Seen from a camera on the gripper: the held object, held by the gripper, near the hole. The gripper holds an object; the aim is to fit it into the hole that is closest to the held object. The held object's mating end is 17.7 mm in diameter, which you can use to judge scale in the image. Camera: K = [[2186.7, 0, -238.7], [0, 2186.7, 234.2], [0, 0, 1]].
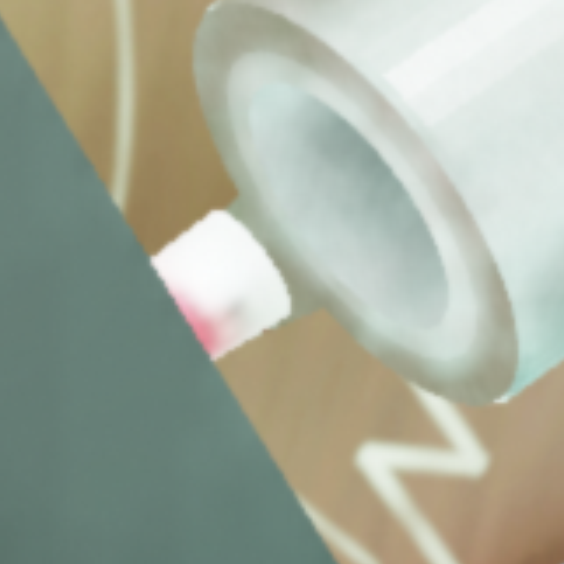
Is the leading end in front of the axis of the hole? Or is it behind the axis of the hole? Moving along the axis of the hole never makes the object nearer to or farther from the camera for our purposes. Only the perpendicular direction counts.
Behind
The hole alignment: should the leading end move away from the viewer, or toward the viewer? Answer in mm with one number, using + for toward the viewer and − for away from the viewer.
+4
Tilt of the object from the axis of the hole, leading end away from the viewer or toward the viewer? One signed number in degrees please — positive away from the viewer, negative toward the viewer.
-3
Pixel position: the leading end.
(250, 263)
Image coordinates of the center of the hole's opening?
(345, 206)
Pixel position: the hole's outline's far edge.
(302, 236)
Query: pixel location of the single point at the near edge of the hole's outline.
(395, 172)
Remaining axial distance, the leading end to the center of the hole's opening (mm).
6 mm
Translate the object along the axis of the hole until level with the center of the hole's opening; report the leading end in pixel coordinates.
(320, 214)
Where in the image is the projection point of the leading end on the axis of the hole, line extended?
(273, 257)
